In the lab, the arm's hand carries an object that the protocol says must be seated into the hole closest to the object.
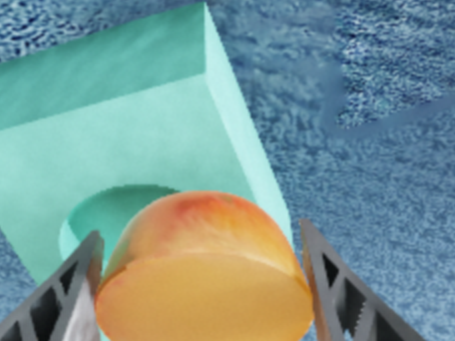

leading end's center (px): (202, 237)
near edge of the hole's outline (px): (144, 184)
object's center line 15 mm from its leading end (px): (203, 308)
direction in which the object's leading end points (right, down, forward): [0.02, -0.60, 0.80]
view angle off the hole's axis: 48 deg
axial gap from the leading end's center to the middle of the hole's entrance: 13 mm
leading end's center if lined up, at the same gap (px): (140, 298)
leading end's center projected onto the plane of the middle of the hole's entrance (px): (202, 188)
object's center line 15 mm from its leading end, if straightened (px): (203, 302)
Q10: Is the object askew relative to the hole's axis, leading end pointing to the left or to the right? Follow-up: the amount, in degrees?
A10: 0 deg
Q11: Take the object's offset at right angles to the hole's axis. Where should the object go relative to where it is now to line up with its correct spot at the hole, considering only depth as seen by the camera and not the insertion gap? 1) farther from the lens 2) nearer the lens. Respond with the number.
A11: 1
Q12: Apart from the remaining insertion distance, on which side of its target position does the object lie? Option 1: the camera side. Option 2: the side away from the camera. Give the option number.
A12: 1
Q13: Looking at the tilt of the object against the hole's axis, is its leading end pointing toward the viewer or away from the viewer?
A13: toward
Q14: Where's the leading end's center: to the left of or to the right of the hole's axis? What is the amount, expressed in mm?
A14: right, 12 mm
